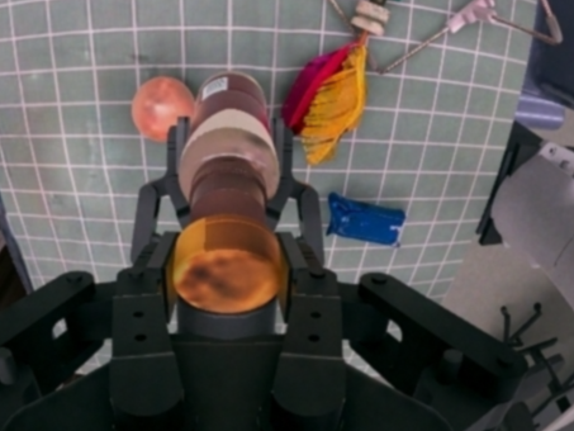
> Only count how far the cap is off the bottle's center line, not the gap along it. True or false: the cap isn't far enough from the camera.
True
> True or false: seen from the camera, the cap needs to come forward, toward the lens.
False
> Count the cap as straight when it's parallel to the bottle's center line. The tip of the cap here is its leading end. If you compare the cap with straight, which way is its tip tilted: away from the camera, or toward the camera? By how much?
Toward the camera, 6.9 degrees
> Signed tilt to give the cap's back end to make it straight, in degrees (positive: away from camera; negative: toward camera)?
-6.9°
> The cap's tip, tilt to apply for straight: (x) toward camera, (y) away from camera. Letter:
y
